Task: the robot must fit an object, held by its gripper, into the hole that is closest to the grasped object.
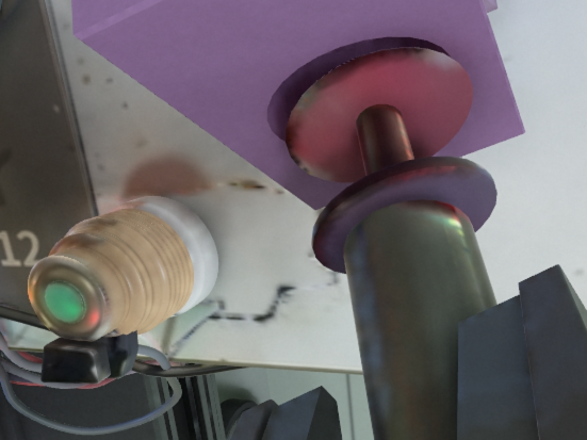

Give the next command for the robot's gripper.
Tilt the object's rear end 14° away from the camera, pivoting on its leading end. Shift the object 2.2 mm left. Then slide it straight in.
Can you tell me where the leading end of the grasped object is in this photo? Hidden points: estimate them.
(377, 113)
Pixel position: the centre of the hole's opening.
(361, 99)
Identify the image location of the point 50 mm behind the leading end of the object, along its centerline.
(440, 374)
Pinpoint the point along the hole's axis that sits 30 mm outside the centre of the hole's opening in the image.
(396, 254)
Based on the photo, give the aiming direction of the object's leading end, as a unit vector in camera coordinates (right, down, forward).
[-0.21, -0.82, 0.53]
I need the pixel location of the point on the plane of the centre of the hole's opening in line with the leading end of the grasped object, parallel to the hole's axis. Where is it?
(373, 96)
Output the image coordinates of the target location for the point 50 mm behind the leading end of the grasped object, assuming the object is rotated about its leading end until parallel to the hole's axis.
(444, 396)
